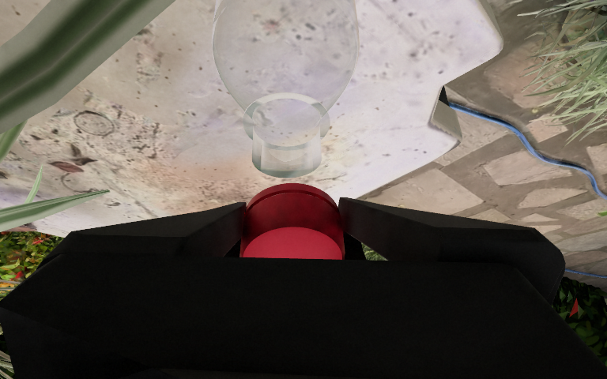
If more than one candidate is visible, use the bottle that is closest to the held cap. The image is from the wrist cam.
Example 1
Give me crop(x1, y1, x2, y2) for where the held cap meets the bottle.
crop(170, 110, 370, 310)
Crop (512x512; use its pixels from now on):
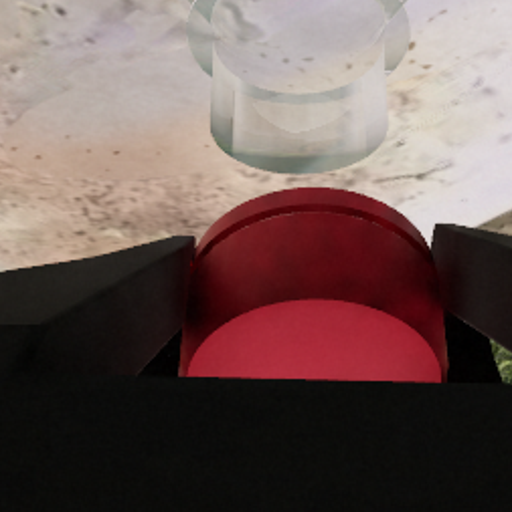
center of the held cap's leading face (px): x=312, y=281
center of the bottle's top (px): x=299, y=128
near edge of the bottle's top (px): x=298, y=74
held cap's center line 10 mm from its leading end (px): x=313, y=339
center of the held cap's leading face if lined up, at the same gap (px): x=300, y=282
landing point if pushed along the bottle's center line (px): x=311, y=128

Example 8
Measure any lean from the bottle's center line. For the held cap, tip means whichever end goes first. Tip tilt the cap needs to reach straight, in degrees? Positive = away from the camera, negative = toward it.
-20°

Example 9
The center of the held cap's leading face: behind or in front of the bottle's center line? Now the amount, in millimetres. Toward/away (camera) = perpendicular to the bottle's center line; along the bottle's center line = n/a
0.1 mm in front

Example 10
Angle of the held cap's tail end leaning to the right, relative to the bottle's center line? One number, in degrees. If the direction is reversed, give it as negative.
0

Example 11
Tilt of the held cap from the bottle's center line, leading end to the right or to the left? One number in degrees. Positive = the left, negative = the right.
0
